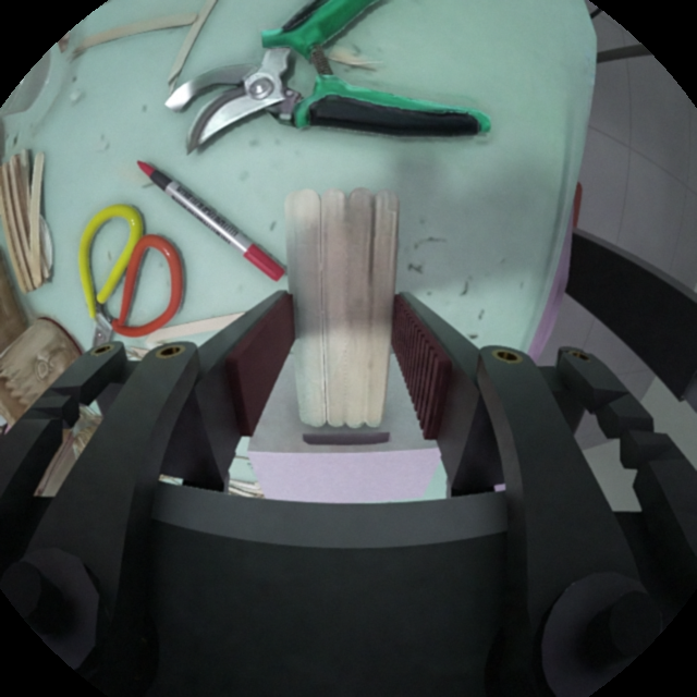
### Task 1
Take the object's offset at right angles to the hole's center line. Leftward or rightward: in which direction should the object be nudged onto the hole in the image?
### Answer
Rightward
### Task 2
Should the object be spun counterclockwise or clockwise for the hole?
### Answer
Counterclockwise
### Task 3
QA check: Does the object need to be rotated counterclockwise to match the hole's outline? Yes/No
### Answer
Yes
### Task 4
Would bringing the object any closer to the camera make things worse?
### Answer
No
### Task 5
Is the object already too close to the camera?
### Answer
No
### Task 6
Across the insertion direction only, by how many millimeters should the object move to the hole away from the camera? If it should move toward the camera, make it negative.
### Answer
-7 mm
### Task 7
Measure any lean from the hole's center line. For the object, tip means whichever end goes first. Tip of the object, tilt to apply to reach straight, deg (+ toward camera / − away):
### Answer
-7°
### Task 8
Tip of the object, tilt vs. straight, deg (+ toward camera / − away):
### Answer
7°
